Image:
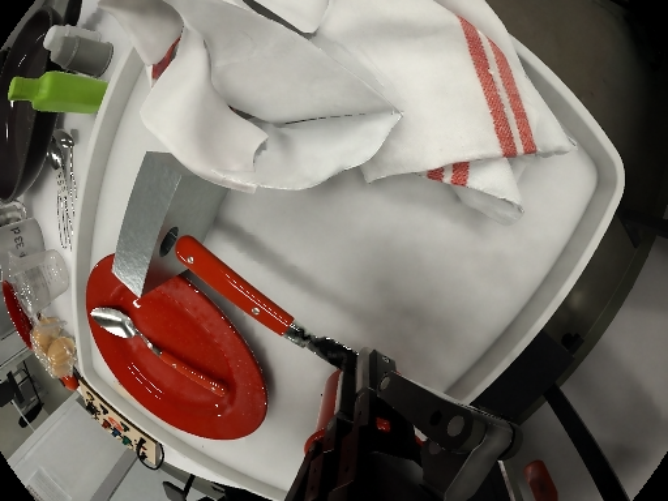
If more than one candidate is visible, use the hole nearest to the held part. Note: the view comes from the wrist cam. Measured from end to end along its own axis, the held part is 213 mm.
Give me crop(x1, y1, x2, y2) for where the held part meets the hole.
crop(120, 190, 260, 330)
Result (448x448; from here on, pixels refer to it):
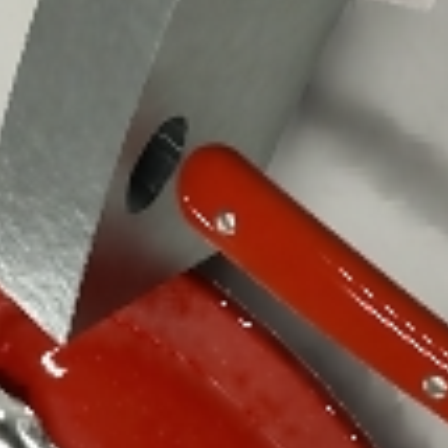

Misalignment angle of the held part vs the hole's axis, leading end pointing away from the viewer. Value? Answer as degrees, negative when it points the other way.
3

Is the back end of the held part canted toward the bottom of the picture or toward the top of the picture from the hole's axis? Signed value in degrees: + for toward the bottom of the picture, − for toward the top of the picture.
3

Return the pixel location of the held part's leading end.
(185, 164)

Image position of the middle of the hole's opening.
(156, 165)

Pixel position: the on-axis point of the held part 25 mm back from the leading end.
(273, 239)

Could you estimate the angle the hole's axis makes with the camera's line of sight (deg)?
64

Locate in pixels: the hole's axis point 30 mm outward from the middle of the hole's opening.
(266, 251)

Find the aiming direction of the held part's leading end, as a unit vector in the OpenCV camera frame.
[-0.82, -0.57, -0.01]

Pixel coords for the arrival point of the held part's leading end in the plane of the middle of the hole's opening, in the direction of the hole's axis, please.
(167, 149)
